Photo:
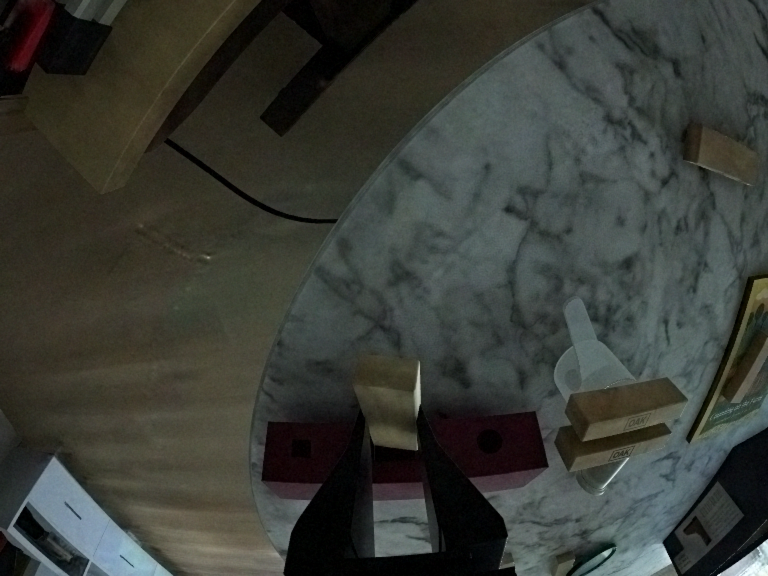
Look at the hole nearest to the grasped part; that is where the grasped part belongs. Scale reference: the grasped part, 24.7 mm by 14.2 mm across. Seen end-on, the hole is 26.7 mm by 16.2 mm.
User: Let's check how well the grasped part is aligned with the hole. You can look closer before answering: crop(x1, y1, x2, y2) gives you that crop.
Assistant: crop(340, 350, 470, 480)
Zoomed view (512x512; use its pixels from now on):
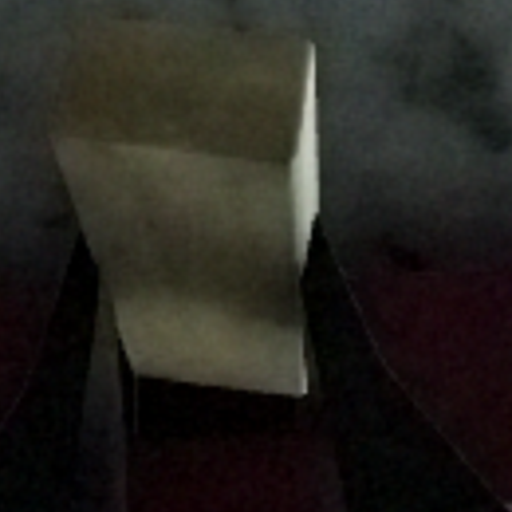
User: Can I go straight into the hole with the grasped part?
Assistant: No. Tilt the grasped part's rear end 5 deg right, pivoting on its leading end. Twist it 12 deg counterclockwise, as seen from its rear end. Move the grasped part 1.9 mm towards the camera. Then slide it straight in.
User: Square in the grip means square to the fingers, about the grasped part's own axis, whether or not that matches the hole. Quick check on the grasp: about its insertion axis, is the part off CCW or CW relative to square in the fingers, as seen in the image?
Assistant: CW
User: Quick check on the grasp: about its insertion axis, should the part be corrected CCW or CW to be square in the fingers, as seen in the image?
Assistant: CCW
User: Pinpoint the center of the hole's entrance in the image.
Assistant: (223, 386)
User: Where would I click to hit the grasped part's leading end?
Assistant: (226, 342)
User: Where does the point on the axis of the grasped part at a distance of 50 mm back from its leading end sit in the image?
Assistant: (200, 194)
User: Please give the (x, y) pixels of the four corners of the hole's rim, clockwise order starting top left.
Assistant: (133, 339), (308, 333), (316, 431), (135, 439)
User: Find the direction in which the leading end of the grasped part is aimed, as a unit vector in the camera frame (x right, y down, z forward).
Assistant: [0.09, 0.67, 0.73]
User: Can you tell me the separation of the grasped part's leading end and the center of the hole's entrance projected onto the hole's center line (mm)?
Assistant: 13.7 mm
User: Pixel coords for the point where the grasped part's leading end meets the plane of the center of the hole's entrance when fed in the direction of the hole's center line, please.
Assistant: (223, 374)
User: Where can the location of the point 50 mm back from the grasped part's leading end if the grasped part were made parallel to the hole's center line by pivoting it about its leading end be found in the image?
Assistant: (243, 183)
